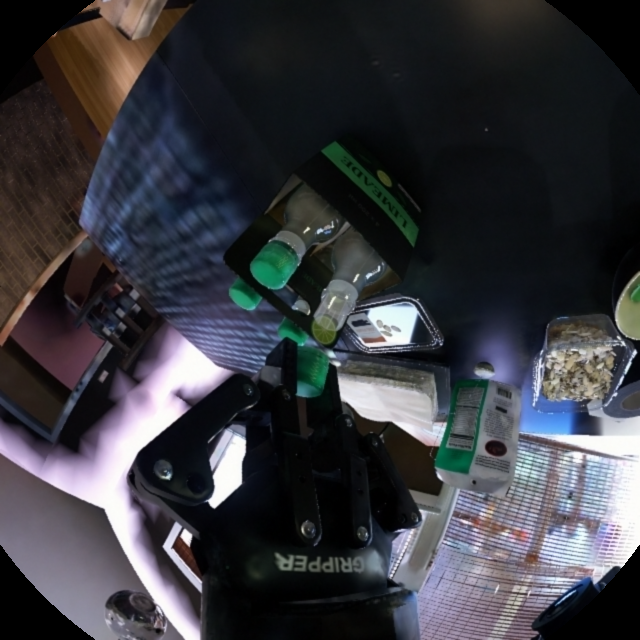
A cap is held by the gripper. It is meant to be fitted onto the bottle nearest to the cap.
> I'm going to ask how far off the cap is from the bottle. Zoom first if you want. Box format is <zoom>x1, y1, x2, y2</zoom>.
<zoom>230, 270, 390, 430</zoom>
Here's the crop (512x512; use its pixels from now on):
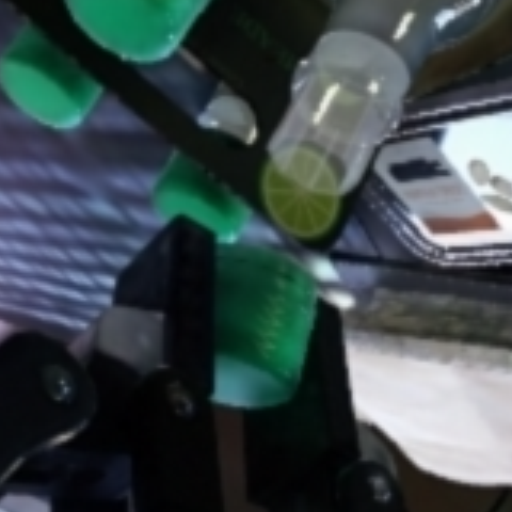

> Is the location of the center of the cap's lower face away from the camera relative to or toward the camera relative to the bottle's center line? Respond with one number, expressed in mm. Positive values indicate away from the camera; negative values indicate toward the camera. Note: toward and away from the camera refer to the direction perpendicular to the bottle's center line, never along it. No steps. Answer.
-9.9

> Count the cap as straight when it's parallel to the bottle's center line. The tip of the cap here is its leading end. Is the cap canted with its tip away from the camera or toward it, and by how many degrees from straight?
Tip away from the camera, 7°

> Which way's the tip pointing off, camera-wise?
Away from the camera.

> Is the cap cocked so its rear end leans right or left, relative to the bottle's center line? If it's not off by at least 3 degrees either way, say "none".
right

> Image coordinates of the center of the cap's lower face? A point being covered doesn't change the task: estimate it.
x=249, y=279

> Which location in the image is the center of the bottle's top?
x=311, y=165

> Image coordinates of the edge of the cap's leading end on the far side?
x=236, y=306

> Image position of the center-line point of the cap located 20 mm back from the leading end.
x=223, y=377

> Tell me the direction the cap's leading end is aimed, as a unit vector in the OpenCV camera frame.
[0.20, -0.78, 0.59]

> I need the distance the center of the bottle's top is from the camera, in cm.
18.2 cm

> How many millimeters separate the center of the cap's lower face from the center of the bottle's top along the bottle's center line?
33.4 mm

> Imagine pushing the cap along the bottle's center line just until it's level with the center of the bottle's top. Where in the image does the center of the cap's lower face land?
x=320, y=141

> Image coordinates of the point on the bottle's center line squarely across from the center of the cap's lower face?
x=244, y=297

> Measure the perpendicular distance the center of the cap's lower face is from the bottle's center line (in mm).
9.9 mm

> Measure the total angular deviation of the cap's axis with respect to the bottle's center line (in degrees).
13 degrees
